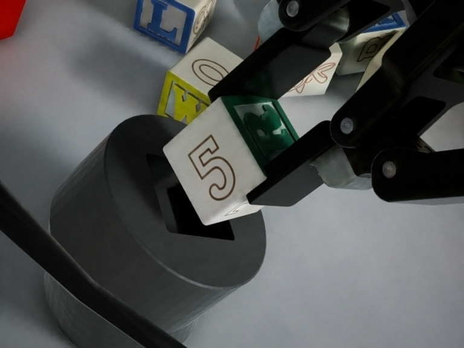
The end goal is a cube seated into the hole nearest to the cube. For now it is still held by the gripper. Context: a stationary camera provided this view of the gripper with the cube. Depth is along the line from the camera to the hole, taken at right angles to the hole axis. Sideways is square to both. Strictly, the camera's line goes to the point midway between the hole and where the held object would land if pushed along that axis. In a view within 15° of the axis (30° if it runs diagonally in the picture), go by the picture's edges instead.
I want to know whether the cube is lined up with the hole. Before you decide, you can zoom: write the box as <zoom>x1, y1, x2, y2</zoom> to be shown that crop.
<zoom>110, 90, 350, 330</zoom>
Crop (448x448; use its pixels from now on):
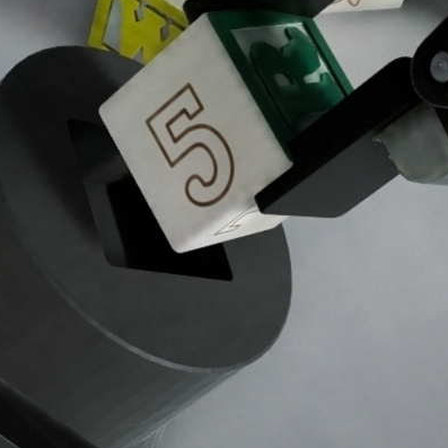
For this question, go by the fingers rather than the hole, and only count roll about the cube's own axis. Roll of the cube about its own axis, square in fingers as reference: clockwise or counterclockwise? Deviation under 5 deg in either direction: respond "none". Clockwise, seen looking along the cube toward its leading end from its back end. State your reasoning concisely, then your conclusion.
Across its leading end, its midline runs from (148, 100) to (226, 242)
Square in the fingers, that would run from (160, 100) to (214, 243)
So it's rolled about 13° counterclockwise
Final answer: counterclockwise
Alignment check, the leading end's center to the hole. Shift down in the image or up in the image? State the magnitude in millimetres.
0.0 mm
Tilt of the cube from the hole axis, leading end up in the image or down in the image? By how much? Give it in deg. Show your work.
Leading end at (186, 170)
30 mm back along its center line: (296, 82)
If it were straight, that would be at (295, 79)
The difference has a component of 3.4 px down in the image
At about 5.83 px/mm, that's 3.4 / 5.83 = 0.6 mm
Its back end leans asin(0.6 / 30) = 1° that way, so its leading end points up in the image
Final answer: up, 1 deg
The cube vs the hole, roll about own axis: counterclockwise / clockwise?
counterclockwise
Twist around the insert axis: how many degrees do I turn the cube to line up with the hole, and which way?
18°, clockwise
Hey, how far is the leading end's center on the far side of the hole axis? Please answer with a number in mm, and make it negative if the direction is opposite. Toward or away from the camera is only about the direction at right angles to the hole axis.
-3.4
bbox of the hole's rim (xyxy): [65, 117, 235, 281]
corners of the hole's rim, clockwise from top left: (65, 117), (189, 141), (235, 281), (107, 266)
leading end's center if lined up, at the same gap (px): (195, 163)
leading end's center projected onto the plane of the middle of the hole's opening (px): (142, 207)
